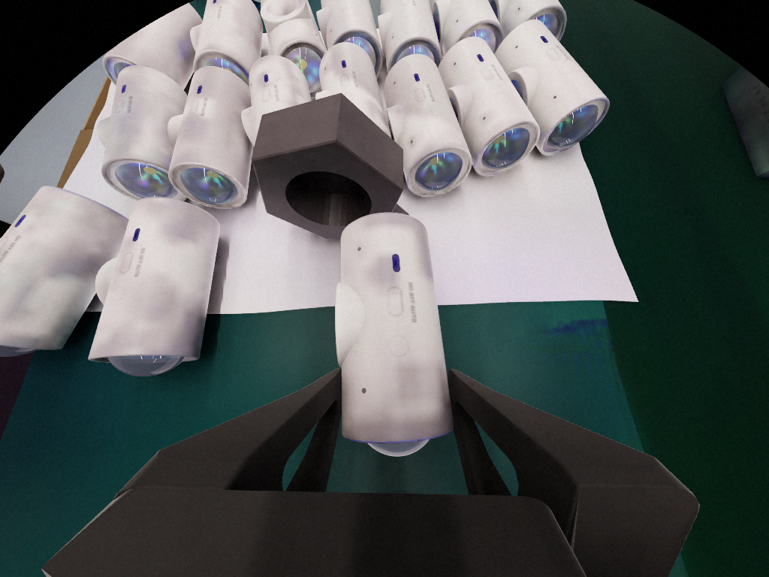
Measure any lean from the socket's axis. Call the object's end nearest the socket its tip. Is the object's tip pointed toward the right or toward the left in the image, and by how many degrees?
Toward the left, 5°
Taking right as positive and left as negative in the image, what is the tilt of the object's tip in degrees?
-5°
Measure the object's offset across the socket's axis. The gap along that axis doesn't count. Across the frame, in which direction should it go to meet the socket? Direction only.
left
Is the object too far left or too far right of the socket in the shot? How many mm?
Right, 32 mm
